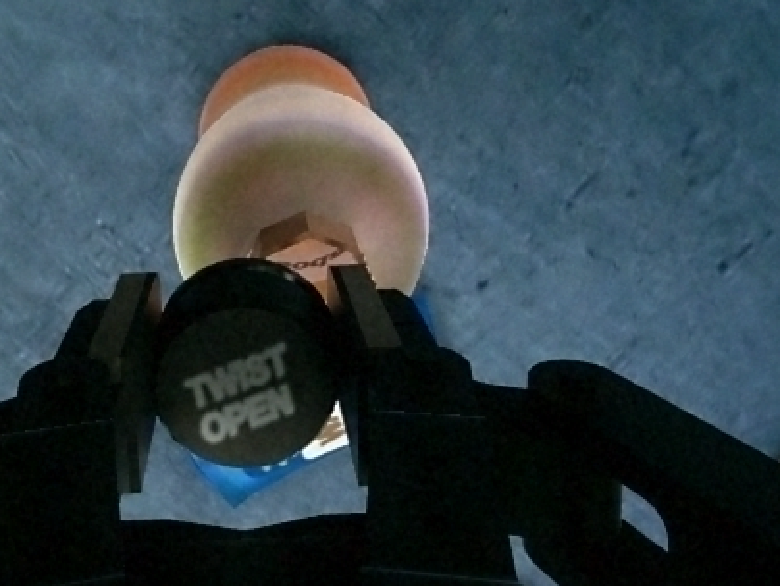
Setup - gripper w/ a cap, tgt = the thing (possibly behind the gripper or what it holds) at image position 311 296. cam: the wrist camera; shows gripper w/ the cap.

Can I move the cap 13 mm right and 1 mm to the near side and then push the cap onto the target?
Yes. It's already straight, so go ahead.
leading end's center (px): [246, 341]
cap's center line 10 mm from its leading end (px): [246, 369]
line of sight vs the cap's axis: 27 degrees
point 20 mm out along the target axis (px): [320, 341]
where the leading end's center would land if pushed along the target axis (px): [246, 307]
